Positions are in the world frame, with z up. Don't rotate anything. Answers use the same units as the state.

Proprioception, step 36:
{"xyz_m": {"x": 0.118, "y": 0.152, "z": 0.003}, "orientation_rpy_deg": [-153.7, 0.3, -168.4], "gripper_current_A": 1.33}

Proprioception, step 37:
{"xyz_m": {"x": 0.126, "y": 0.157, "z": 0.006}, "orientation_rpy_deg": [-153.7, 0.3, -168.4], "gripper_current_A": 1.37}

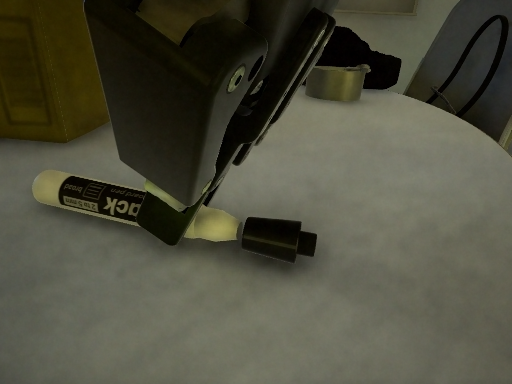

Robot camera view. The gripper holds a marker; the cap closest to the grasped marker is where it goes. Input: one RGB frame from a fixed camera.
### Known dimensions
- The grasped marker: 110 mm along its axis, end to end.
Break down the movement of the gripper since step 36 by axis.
{"x": 0.008, "y": 0.005, "z": 0.003}
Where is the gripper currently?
{"x": 0.126, "y": 0.157, "z": 0.006}
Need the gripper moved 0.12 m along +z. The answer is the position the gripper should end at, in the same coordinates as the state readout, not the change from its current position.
{"x": 0.126, "y": 0.157, "z": 0.126}
